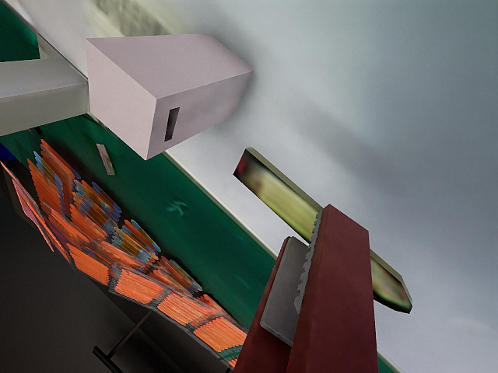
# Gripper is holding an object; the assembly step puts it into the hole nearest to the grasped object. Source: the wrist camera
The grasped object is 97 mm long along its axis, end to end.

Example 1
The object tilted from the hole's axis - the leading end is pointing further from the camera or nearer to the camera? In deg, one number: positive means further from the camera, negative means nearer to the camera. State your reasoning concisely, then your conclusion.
Leading end at [240, 160]
50 mm back along its center line: [324, 235]
If it were straight, that would be at [325, 232]
The difference has a component of 1.0 px nearer to the camera
At about 0.71 px/mm, that's 1.0 / 0.71 = 1.4 mm
Its back end leans asin(1.4 / 50) = 2° that way, so its leading end points further from the camera
=> 2

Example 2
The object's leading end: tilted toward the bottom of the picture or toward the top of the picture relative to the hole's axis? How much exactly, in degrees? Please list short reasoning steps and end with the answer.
Leading end at [240, 160]
50 mm back along its center line: [324, 235]
If it were straight, that would be at [325, 232]
The difference has a component of 2.5 px toward the bottom of the picture
At about 2.28 px/mm, that's 2.5 / 2.28 = 1.1 mm
Its back end leans asin(1.1 / 50) = 1° that way, so its leading end points toward the top of the picture
=> Up, 1 degree
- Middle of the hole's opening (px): [170, 125]
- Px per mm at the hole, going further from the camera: 1.1
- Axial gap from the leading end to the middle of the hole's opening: 34.6 mm
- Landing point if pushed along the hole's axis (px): [184, 113]
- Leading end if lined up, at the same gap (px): [227, 174]
